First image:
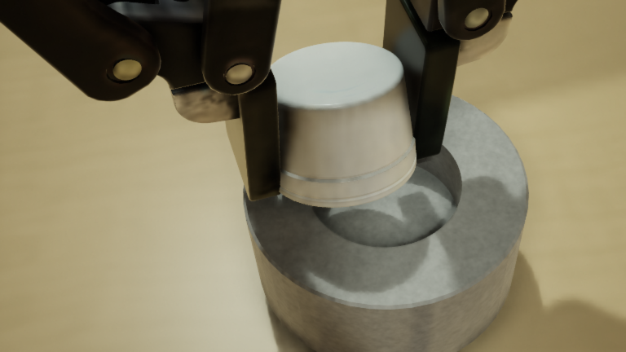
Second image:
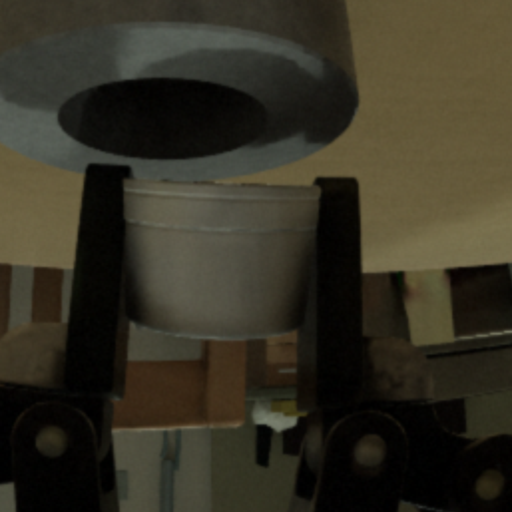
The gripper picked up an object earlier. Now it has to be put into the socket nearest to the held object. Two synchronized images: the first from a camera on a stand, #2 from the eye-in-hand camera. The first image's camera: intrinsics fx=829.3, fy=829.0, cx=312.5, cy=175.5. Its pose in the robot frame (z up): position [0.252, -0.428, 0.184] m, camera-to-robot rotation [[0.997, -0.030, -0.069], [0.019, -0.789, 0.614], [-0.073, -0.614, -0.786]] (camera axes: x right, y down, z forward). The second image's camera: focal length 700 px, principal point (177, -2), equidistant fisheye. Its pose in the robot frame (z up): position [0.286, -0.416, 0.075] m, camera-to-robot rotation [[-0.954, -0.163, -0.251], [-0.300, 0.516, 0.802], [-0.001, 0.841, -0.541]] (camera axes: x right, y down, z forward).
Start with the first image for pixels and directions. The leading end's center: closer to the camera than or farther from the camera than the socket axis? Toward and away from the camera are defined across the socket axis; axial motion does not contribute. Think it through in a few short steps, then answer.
The first image: leading end at (342, 164), socket at (383, 182)
The second image: leading end at (221, 182), socket at (163, 124)
Let g be the gap along the axis, d the offset away from the first image's camera, and s the offset to the right in the first image
s ≈ -9.3 mm
In the first image it looks 4.0 mm out along the axis: 0.61 g + 0.79 d + 0.03 s = 4.0
In the second image it looks 9.6 mm out along the axis: 0.92 g + 0.37 d - 0.1 s = 9.6
Solving: g = 10.5 mm, d = -2.7 mm
=> Closer

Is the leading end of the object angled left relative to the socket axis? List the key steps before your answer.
Leading end at (342, 164)
20 mm back along its center line: (333, 84)
If it were straight, that would be at (337, 103)
The difference has a component of 3.8 px left
At about 4.86 px/mm, that's 3.8 / 4.86 = 0.8 mm
Its rear end leans asin(0.8 / 20) = 2° that way, so its leading end points right
=> No

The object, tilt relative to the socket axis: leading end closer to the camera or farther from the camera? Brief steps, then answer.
Leading end at (342, 164)
20 mm back along its center line: (333, 84)
If it were straight, that would be at (337, 103)
The difference has a component of 22.1 px farther from the camera
At about 3.54 px/mm, that's 22.1 / 3.54 = 6.2 mm
Its rear end leans asin(6.2 / 20) = 18° that way, so its leading end points closer to the camera
=> Closer

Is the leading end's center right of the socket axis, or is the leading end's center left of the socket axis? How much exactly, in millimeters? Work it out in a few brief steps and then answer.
Leading end at (342, 164), socket at (383, 182)
Gap along the axis ≈ 10.4 mm
Pushed straight in, it lands at (344, 192)
Its miss has a component of 40.0 px left
Scale that way ≈ 4.31 px/mm
Offset = 40.0 / 4.31 = 9.3 mm
=> 9.3 mm left

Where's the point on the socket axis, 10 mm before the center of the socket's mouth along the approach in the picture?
(383, 155)

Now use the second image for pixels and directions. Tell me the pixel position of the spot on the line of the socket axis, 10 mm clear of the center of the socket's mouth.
(163, 180)

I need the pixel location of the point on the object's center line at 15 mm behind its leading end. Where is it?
(217, 272)

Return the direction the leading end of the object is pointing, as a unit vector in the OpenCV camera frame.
[0.05, -0.97, 0.25]

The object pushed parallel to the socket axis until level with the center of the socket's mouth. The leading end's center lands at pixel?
(220, 124)
